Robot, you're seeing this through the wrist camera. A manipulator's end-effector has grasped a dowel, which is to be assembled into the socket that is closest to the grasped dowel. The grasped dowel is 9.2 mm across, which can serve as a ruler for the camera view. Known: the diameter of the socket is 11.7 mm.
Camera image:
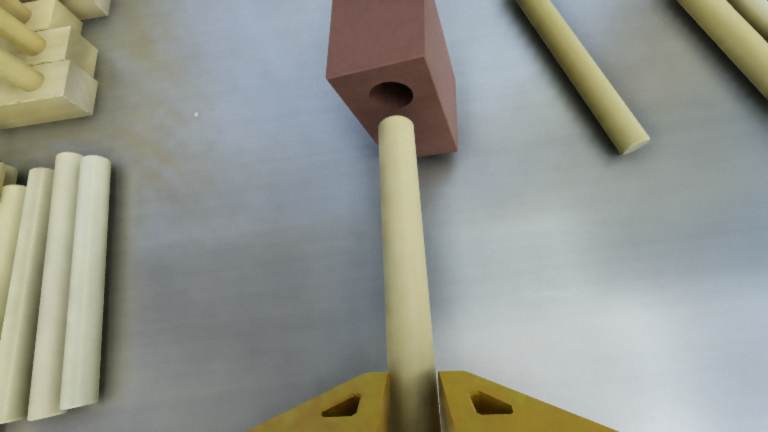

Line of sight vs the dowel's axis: 51.8°
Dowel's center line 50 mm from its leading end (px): [408, 327]
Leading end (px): [395, 125]
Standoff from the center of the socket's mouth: 8 mm
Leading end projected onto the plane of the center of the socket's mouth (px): [396, 98]

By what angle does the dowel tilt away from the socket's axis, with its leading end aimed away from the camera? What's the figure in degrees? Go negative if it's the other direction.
6.7

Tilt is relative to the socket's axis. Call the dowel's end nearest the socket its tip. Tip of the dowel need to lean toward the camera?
Yes

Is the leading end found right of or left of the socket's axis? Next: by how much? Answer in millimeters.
Right, 1 mm

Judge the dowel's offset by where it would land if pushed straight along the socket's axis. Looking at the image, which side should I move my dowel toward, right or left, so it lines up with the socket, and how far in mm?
Left, 1 mm

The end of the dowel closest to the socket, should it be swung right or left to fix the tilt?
It should be swung right.

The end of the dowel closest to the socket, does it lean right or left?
It leans left.
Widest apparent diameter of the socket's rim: 44 px
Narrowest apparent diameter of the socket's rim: 27 px
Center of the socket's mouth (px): [391, 96]

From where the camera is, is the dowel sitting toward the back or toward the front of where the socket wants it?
back

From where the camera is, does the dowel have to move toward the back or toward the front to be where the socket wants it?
front
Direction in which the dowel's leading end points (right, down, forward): [-0.04, -0.91, 0.41]
